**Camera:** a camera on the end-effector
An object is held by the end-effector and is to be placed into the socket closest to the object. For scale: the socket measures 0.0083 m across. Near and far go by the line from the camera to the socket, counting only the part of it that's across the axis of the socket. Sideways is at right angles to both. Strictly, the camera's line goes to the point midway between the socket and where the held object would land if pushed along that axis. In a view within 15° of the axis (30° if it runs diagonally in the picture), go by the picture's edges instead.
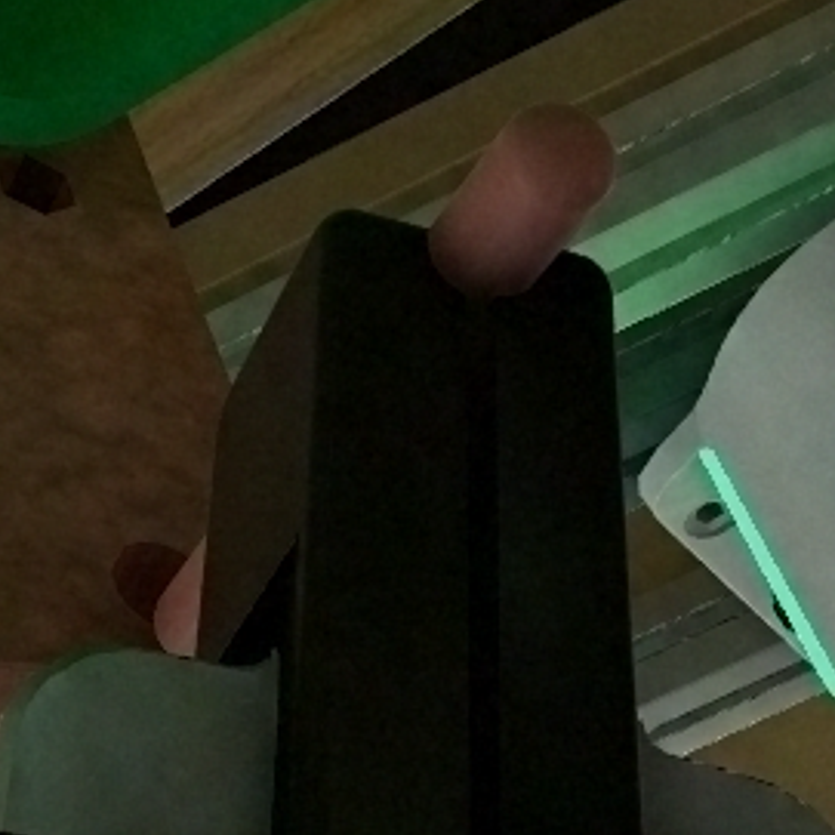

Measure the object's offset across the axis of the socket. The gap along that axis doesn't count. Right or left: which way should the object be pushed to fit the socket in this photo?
It should be pushed to the left.

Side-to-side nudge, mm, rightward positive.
-3.1 mm

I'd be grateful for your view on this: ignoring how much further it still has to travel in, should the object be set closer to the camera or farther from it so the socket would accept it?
farther

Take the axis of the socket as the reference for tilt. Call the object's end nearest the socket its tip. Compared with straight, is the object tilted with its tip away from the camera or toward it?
It's tilted with its tip away from the camera.

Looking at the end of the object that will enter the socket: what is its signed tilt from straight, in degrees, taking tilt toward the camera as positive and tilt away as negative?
-22°
